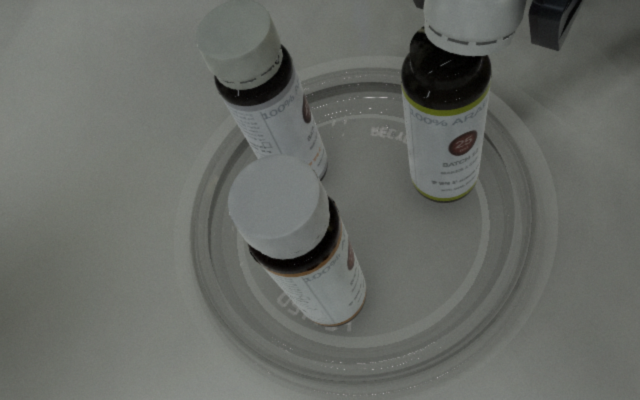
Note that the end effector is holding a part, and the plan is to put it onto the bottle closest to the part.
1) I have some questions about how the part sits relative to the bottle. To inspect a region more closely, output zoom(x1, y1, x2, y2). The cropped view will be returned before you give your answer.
zoom(330, 0, 560, 230)
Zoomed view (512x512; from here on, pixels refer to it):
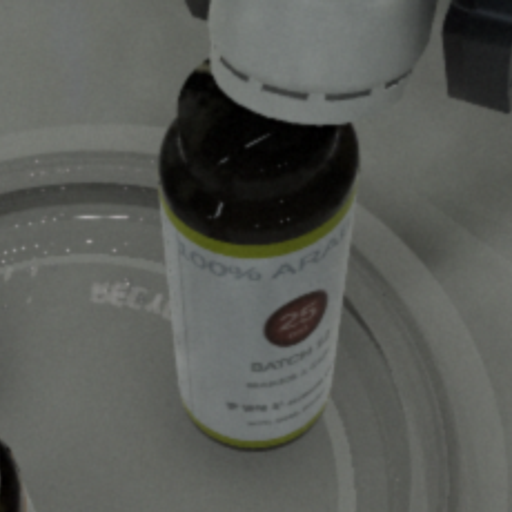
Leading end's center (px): x=308, y=68
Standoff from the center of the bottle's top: 9 mm
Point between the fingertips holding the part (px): x=322, y=27
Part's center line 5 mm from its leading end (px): x=317, y=24
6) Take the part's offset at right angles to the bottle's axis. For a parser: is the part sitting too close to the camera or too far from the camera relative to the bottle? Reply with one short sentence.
It is too close to the camera.
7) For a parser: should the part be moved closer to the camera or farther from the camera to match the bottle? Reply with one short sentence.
It should be moved farther from the camera.
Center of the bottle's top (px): x=257, y=102
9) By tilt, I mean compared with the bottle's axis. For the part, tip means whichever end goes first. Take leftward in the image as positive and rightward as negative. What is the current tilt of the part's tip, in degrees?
6°
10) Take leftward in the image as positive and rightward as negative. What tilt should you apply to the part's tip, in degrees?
-6°
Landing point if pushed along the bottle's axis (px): x=304, y=125
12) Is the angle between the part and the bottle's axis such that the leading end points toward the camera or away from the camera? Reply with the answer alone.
Toward
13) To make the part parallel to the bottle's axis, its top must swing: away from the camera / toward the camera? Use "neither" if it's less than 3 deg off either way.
Toward
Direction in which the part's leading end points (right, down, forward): [0.04, 0.64, 0.76]
